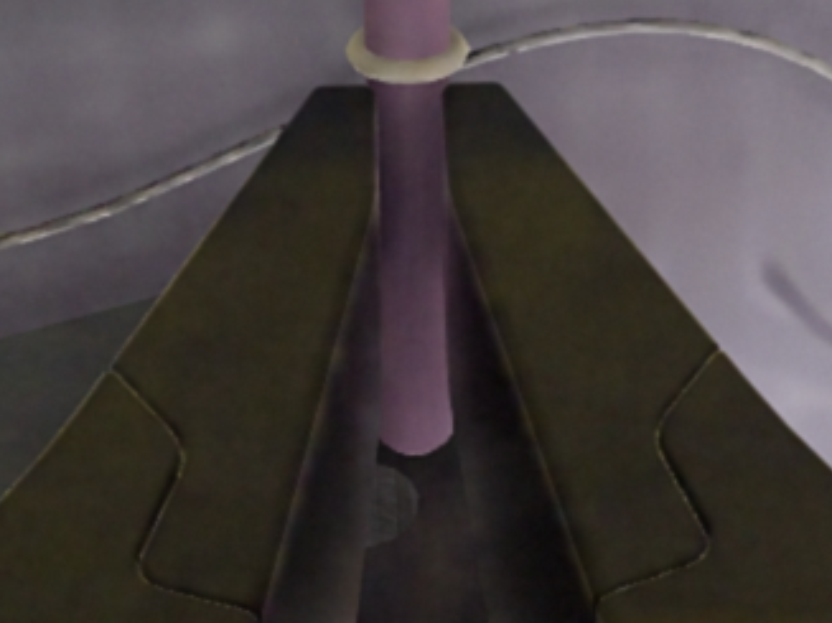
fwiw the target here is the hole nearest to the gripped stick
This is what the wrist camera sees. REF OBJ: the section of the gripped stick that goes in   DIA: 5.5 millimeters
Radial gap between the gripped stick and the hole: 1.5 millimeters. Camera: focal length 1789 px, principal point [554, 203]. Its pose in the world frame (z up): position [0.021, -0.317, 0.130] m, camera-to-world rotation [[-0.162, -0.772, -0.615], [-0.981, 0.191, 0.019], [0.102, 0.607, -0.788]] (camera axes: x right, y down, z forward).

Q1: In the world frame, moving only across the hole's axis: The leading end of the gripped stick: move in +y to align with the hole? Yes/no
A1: Yes
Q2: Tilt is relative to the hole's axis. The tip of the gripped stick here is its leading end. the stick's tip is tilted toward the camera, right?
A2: yes
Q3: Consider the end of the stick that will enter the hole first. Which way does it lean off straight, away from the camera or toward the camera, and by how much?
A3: Toward the camera, 7°
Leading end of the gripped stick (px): [415, 438]
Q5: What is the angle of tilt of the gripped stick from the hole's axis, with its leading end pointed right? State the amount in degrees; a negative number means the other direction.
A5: -1
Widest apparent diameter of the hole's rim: 114 px
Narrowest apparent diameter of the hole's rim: 83 px
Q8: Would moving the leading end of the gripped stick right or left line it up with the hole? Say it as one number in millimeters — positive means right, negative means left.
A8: -4.2
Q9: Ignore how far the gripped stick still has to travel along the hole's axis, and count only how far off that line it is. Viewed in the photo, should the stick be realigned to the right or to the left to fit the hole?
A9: Left
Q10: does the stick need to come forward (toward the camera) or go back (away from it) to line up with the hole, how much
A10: forward, 2.2 mm
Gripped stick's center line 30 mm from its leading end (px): [408, 77]
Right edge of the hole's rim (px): [419, 500]
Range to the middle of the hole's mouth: 13.6 cm
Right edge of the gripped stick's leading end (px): [452, 436]
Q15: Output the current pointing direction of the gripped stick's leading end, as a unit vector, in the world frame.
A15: [-0.97, 0.20, 0.11]
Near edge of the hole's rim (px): [363, 547]
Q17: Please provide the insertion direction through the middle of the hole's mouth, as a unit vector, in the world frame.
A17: [-0.98, 0.18, 0.00]
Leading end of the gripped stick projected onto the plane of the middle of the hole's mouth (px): [416, 479]
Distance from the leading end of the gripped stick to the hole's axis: 4.7 mm
